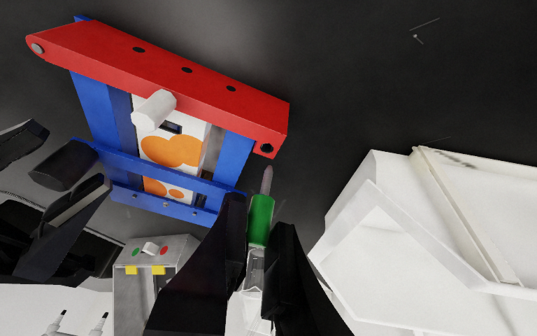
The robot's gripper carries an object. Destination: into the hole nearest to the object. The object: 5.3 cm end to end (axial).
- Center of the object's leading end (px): (270, 165)
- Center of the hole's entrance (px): (266, 148)
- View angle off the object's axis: 61°
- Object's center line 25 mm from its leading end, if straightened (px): (265, 195)
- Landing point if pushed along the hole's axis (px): (271, 157)

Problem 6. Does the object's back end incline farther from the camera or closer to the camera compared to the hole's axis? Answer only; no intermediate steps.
Farther

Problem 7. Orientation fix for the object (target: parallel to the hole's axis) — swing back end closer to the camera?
Yes

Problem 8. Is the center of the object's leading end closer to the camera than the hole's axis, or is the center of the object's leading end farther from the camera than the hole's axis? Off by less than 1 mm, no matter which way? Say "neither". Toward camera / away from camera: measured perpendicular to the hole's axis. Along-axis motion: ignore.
Farther

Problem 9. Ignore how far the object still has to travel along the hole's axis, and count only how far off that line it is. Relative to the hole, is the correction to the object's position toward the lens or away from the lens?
Toward the lens
